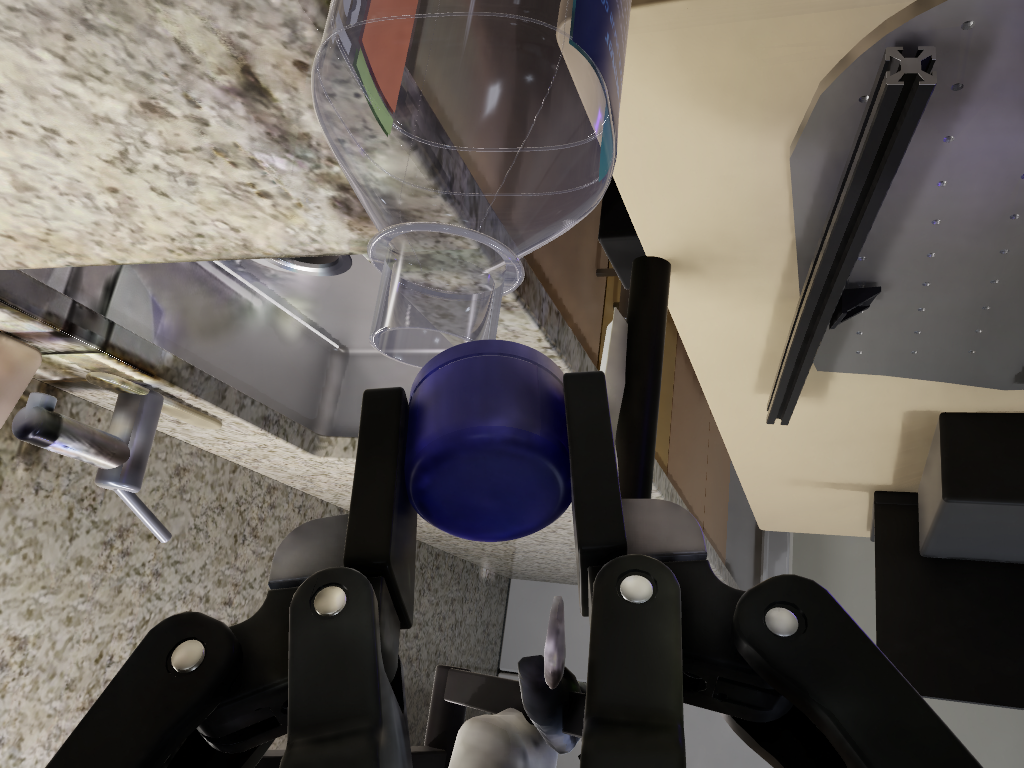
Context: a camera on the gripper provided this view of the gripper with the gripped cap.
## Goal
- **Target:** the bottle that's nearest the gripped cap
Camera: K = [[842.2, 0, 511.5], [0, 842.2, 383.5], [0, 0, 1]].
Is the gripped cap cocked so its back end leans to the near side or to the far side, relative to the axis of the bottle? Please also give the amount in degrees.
31° to the near side

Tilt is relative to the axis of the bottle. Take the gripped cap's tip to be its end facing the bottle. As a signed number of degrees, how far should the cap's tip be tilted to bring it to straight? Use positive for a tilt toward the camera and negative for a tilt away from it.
+31°

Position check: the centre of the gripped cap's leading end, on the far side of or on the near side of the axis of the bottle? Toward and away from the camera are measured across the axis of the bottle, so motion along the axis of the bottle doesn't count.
near side

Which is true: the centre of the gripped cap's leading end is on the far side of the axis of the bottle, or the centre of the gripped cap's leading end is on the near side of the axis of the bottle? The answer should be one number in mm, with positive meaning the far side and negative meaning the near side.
-7.5

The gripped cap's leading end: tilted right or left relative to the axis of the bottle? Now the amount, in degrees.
4° left

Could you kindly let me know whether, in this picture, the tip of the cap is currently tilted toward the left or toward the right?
The tip is tilted toward the left.

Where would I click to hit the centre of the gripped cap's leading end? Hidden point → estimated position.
[490, 402]

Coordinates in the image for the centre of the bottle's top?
[430, 350]

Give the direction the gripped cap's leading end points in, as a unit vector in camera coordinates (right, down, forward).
[-0.02, -0.66, 0.75]

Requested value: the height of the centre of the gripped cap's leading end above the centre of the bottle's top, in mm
11.1

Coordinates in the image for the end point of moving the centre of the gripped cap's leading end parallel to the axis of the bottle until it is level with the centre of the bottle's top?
[498, 347]
